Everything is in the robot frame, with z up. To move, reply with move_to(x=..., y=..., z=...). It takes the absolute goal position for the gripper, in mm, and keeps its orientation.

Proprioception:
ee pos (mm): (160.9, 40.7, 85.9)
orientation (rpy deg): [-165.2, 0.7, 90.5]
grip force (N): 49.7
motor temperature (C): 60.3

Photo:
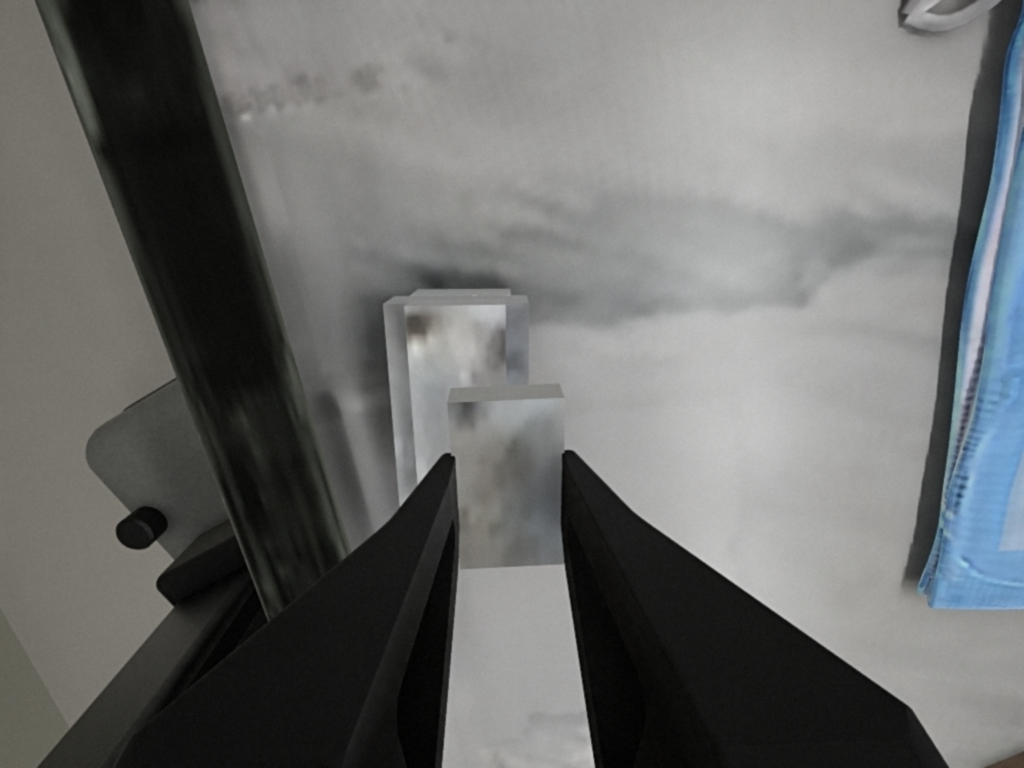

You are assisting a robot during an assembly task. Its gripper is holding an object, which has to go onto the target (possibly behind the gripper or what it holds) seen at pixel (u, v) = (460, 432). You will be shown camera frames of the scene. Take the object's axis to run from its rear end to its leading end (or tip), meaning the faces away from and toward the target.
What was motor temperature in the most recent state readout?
60.3 C
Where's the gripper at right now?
(160.9, 40.7, 85.9)
